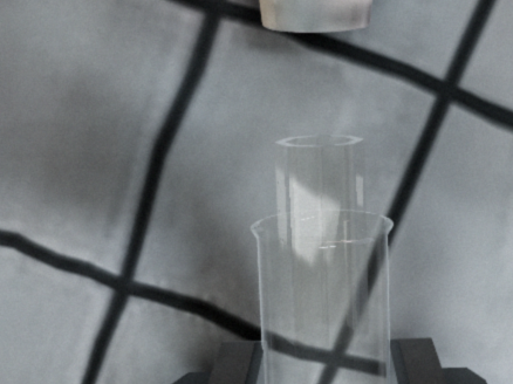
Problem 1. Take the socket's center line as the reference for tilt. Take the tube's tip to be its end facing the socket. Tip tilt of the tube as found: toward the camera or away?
As found, the tip is tilted 6.2° away from the camera.

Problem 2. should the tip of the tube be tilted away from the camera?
no

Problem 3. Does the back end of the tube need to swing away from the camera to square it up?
Yes

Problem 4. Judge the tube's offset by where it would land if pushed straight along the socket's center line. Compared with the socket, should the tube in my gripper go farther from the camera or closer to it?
It should go closer to the camera.

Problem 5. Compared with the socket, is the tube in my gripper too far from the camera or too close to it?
It's too far from the camera.

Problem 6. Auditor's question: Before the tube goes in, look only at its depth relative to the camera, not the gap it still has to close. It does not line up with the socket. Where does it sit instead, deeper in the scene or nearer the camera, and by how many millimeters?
Deeper in the scene, 2.2 mm
